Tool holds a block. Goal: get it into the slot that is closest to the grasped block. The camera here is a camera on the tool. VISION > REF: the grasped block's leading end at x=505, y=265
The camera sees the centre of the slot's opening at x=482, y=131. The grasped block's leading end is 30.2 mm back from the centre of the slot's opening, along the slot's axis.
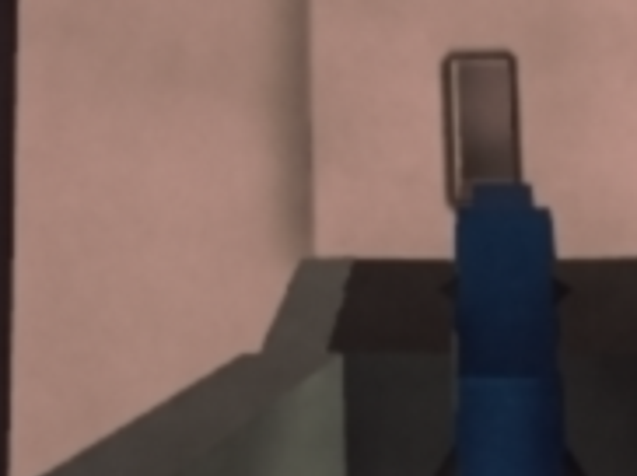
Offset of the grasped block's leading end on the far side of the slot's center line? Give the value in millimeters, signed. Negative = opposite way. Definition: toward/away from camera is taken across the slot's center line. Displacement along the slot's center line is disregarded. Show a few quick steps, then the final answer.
Leading end at x=505, y=265, slot at x=482, y=131
Gap along the axis ≈ 30.2 mm
Pushed straight in, it lands at x=506, y=172
Its miss has a component of 38.4 px away from the camera
Scale that way ≈ 7.21 px/mm
Offset = 38.4 / 7.21 = 5.3 mm
Answer: 5.3
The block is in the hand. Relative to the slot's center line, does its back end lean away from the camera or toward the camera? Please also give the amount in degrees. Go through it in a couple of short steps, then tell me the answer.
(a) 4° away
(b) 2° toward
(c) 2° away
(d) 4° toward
Leading end at x=505, y=265
20 mm back along its center line: x=511, y=387
If it were straight, that would be at x=504, y=368
The difference has a component of 18.8 px away from the camera
At about 12.4 px/mm, that's 18.8 / 12.4 = 1.5 mm
Its back end leans asin(1.5 / 20) = 4° that way, so its leading end points toward the camera
Answer: a
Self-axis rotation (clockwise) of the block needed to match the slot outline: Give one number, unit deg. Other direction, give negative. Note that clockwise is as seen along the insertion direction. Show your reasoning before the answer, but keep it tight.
Across its leading end, its midline runs from x=476, y=265 to x=535, y=264
Matched to the slot, that would run from x=476, y=265 to x=535, y=264
So it's rolled about 0°
Answer: 0
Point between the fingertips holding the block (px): x=505, y=327
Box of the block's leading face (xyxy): [472, 181, 538, 348]
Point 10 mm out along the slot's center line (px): x=480, y=153
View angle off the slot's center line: 16°
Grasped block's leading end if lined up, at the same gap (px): x=474, y=210
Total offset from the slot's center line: 6.5 mm
